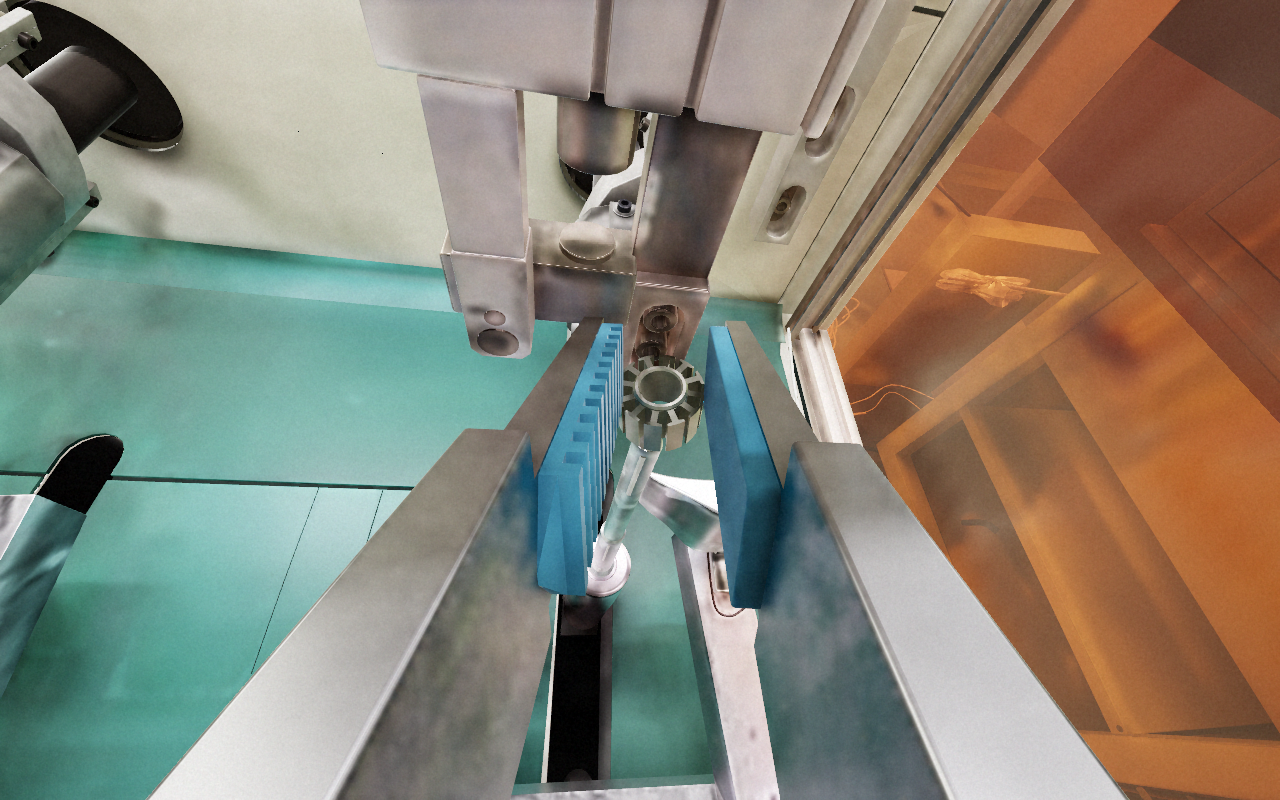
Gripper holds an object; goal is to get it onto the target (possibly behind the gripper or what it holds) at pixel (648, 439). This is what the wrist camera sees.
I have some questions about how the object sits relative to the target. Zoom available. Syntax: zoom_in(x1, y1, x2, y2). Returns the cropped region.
zoom_in(600, 370, 720, 490)
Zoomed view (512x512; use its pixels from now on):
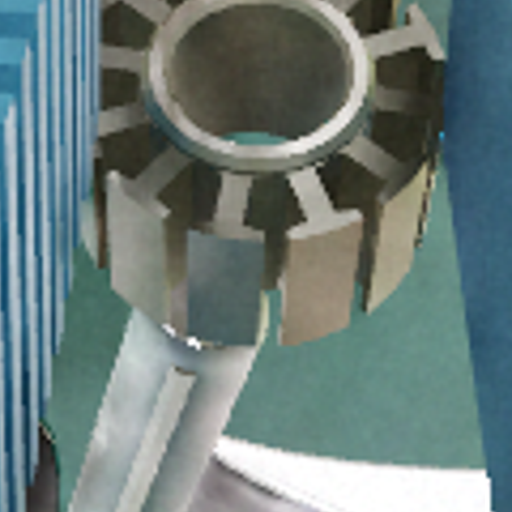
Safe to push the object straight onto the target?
Not yet. Swing the object's rear end 9.8° right, pivoting on its leading end. Then slide it straight on.
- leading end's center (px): [251, 203]
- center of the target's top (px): [208, 297]
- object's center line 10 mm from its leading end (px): [257, 85]
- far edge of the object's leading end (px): [302, 70]
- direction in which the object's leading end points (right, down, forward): [0.00, 0.57, 0.82]
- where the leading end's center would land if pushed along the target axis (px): [212, 302]
